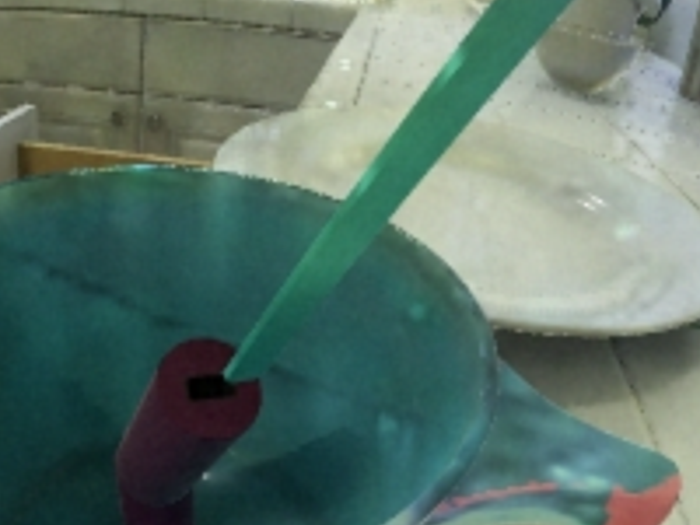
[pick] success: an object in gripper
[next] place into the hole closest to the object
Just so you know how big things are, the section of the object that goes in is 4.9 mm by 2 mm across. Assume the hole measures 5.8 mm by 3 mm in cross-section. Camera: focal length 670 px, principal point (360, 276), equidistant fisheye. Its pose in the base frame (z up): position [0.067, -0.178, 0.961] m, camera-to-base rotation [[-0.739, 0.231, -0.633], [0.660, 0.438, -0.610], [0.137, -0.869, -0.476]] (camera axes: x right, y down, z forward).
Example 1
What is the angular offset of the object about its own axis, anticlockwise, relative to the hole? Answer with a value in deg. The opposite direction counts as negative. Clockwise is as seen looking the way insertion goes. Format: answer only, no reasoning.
+3

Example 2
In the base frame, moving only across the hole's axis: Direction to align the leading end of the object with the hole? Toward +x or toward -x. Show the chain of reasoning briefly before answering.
Move to the right ≈ -1.8 mm, along [-0.83, 0.48, -0.29]
Move toward the bottom of the picture ≈ -1.2 mm, along [0.56, 0.71, -0.43]
x: -1.8 × -0.83 + -1.2 × 0.56 = 0.8 mm
=> +x

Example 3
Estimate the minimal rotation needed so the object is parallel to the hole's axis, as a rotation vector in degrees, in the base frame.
[1, 0, 0]

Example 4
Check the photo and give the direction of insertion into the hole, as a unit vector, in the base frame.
[0.00, -0.51, -0.86]

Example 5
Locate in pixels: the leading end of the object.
(241, 375)

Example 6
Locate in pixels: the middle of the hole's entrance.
(210, 387)

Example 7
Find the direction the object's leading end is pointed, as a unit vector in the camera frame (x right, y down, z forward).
[-0.46, 0.51, 0.73]

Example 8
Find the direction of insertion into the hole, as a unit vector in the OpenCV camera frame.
[-0.46, 0.52, 0.72]

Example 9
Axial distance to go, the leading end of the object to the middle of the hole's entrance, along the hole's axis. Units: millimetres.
7.3 mm

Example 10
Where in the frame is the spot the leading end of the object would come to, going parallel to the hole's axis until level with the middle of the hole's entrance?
(223, 399)

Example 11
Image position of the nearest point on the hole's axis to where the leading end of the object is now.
(227, 362)

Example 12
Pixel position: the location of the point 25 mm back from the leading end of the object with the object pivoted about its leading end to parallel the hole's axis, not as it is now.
(333, 258)
